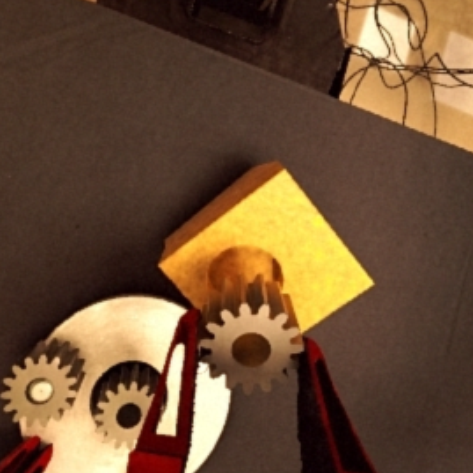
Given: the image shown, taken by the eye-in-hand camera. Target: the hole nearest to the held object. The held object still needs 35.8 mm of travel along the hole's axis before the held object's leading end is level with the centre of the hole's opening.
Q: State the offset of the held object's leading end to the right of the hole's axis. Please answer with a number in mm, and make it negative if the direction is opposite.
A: 0
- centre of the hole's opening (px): (244, 281)
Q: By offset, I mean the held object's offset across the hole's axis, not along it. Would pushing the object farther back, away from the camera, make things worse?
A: No
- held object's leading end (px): (247, 313)
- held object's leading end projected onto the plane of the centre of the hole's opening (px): (244, 277)
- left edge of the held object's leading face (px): (202, 316)
